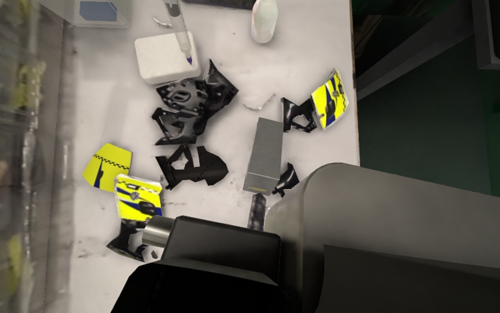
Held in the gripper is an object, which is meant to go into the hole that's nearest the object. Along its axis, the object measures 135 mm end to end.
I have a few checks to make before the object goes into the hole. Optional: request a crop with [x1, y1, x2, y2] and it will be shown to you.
[220, 150, 320, 250]
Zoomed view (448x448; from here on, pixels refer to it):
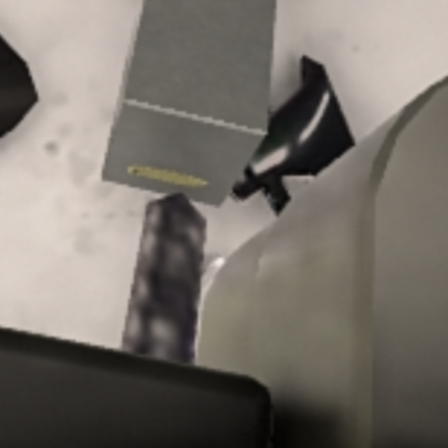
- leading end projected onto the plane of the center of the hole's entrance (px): x=179, y=177
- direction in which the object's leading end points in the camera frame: [0.15, -0.83, 0.54]
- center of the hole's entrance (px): x=167, y=176
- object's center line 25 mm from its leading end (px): x=159, y=332
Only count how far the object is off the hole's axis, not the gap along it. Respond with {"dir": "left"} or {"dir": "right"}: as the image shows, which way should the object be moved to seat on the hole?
{"dir": "left"}
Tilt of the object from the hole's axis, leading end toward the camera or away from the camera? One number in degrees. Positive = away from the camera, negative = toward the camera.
-4
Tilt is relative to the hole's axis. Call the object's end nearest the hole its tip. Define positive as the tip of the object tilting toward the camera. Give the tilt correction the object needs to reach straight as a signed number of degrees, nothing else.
-4
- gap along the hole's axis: 2.9 mm
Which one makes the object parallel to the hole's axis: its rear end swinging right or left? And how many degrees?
left, 1°
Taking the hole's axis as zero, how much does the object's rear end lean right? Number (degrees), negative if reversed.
1
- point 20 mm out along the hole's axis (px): x=151, y=280
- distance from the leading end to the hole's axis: 2.2 mm
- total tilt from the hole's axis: 5°
